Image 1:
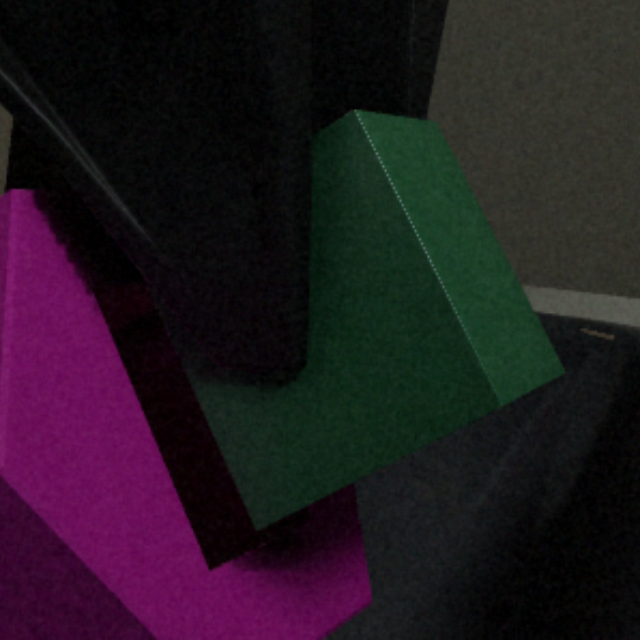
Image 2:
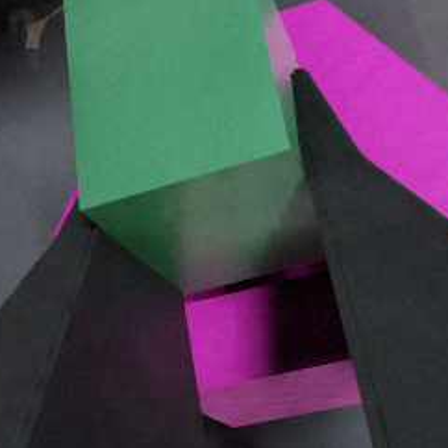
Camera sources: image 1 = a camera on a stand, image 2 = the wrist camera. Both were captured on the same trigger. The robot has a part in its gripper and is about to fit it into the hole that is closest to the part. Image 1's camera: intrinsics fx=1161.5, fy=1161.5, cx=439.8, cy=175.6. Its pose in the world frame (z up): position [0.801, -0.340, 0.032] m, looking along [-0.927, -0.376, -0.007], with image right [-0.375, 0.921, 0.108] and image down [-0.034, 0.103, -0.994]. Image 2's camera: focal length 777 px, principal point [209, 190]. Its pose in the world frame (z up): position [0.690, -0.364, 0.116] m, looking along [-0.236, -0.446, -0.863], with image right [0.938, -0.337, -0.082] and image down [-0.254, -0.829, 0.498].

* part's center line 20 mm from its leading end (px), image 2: [202, 109]
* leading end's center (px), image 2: [241, 168]
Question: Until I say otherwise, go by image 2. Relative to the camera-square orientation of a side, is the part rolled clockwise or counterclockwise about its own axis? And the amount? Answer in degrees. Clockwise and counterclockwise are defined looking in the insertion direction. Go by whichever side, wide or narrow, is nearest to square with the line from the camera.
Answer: 20 degrees clockwise
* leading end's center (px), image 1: [246, 373]
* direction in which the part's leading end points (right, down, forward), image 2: [0.32, 0.40, 0.86]
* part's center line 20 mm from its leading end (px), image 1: [364, 306]
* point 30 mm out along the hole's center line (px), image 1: [384, 312]
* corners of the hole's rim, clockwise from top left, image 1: [90, 286], [206, 276], [313, 519], [210, 572]
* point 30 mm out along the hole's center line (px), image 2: [193, 93]
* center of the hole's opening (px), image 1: [208, 409]
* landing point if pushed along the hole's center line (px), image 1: [201, 398]
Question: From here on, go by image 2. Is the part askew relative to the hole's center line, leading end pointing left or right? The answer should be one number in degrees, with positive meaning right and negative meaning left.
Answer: 0
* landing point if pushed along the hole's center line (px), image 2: [255, 187]
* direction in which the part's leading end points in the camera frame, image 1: [-0.81, 0.49, 0.32]
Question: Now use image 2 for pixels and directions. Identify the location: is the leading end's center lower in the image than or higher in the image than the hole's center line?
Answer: lower
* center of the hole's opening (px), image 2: [251, 180]
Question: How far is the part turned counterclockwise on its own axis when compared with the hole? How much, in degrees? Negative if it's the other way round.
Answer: 1
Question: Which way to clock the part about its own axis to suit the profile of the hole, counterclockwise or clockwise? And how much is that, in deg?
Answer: 1 degree clockwise
